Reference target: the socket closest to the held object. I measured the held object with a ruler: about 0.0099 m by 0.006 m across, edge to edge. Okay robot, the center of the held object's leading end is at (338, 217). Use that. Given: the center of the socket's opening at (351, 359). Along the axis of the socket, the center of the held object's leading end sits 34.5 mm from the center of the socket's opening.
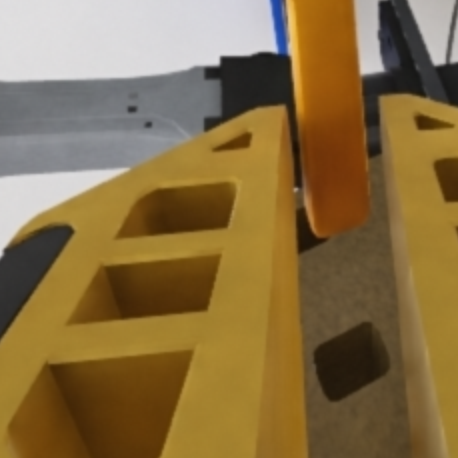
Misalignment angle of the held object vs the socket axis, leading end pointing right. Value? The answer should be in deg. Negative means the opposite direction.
0

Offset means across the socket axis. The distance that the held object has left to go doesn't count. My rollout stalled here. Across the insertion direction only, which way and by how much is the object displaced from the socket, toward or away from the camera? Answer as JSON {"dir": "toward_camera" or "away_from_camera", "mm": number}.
{"dir": "away_from_camera", "mm": 6}

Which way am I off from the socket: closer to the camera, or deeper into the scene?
Deeper into the scene.

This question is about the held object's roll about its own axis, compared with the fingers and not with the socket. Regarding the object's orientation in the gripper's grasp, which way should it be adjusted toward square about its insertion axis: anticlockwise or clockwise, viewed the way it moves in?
Clockwise

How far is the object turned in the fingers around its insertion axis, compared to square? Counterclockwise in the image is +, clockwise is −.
14°

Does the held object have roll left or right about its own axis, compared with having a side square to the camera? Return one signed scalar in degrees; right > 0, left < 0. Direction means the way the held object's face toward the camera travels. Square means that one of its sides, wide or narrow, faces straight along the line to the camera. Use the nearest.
13

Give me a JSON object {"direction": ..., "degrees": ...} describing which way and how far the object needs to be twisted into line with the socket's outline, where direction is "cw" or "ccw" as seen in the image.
{"direction": "ccw", "degrees": 7}

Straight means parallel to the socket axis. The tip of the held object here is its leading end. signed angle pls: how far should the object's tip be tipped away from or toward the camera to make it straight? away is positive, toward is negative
+3°

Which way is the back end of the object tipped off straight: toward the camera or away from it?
The back end is tipped away from the camera.

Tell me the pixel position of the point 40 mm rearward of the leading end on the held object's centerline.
(321, 21)

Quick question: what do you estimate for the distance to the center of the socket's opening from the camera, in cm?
13.8 cm

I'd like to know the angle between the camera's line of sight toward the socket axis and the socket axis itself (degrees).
21°

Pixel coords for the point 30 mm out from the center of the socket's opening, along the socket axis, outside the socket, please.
(344, 273)

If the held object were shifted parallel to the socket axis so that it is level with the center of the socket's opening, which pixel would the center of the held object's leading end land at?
(347, 321)
